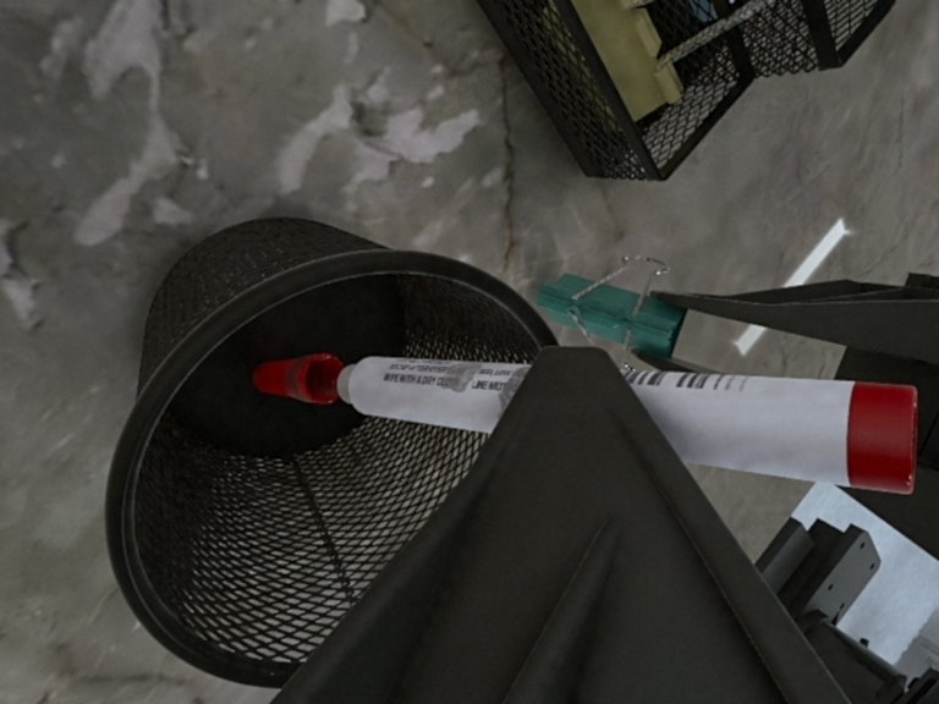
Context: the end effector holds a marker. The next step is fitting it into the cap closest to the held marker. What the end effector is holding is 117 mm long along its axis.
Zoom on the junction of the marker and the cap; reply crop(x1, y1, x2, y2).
crop(260, 300, 450, 490)
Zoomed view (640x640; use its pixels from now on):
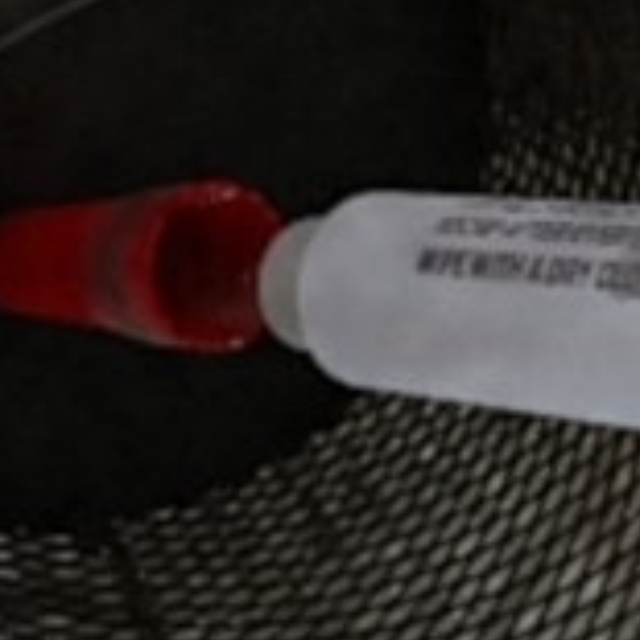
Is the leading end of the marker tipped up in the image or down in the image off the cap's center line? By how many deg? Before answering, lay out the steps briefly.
Leading end at (248, 277)
30 mm back along its center line: (520, 304)
If it were straight, that would be at (510, 285)
The difference has a component of 18.4 px down in the image
At about 15.12 px/mm, that's 18.4 / 15.12 = 1.2 mm
Its back end leans asin(1.2 / 30) = 2° that way, so its leading end points up in the image
So: up, 2 degrees
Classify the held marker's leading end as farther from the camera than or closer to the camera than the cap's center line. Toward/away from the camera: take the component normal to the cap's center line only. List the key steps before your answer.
Leading end at (248, 277), cap at (219, 266)
Gap along the axis ≈ 12.4 mm
Pushed straight in, it lands at (160, 274)
Its miss has a component of 58.9 px closer to the camera
Scale that way ≈ 10.69 px/mm
Offset = 58.9 / 10.69 = 5.5 mm
So: closer
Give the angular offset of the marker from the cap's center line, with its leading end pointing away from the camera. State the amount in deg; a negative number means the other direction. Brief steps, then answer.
Leading end at (248, 277)
30 mm back along its center line: (520, 304)
If it were straight, that would be at (510, 285)
The difference has a component of 11.0 px farther from the camera
At about 11.37 px/mm, that's 11.0 / 11.37 = 1.0 mm
Its back end leans asin(1.0 / 30) = 2° that way, so its leading end points closer to the camera
So: -2
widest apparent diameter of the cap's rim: 151 px
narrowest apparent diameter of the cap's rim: 130 px
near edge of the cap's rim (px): (151, 264)
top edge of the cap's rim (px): (223, 190)
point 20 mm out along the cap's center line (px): (368, 270)
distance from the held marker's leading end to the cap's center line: 5.6 mm
